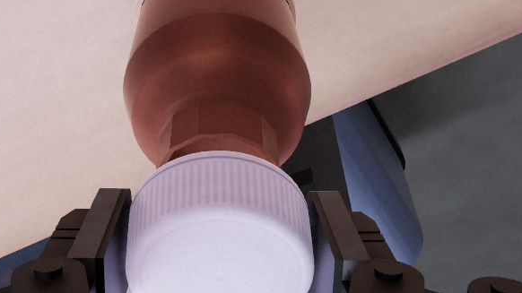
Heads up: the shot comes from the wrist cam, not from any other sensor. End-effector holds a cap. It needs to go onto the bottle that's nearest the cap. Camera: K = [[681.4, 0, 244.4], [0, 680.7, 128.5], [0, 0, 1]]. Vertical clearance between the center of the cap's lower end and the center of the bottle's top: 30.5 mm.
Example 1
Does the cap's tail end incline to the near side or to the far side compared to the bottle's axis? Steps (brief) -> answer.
Leading end at (219, 217)
10 mm back along its center line: (219, 248)
If it were straight, that would be at (219, 249)
The difference has a component of 1.0 px to the near side
At about 3.04 px/mm, that's 1.0 / 3.04 = 0.3 mm
Its tail end leans asin(0.3 / 10) = 2° that way, so its leading end points to the far side
=> Near side
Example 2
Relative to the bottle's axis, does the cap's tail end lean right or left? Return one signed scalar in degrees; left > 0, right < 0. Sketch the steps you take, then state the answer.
Leading end at (219, 217)
10 mm back along its center line: (219, 248)
If it were straight, that would be at (219, 249)
The difference has a component of 0.1 px left
At about 4.48 px/mm, that's 0.1 / 4.48 = 0.0 mm
Its tail end leans asin(0.0 / 10) = 0° that way
=> 0
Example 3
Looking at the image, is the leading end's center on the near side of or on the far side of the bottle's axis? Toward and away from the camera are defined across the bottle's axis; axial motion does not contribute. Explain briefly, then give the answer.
Leading end at (219, 217), bottle at (218, 181)
Gap along the axis ≈ 30.5 mm
Pushed straight on, it lands at (219, 136)
Its miss has a component of 45.6 px to the near side
Scale that way ≈ 2.74 px/mm
Offset = 45.6 / 2.74 = 16.6 mm
=> Near side
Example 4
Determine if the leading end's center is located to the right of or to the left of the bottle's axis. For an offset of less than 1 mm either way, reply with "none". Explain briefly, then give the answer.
Leading end at (219, 217), bottle at (218, 181)
Gap along the axis ≈ 30.5 mm
Pushed straight on, it lands at (219, 136)
Its miss has a component of 1.4 px right
Scale that way ≈ 3.6 px/mm
Offset = 1.4 / 3.6 = 0.4 mm
=> none
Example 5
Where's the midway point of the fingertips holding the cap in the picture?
(218, 237)
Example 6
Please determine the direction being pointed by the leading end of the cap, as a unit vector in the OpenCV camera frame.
[-0.02, -0.59, 0.81]
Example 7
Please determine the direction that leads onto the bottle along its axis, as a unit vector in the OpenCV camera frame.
[-0.02, -0.62, 0.79]
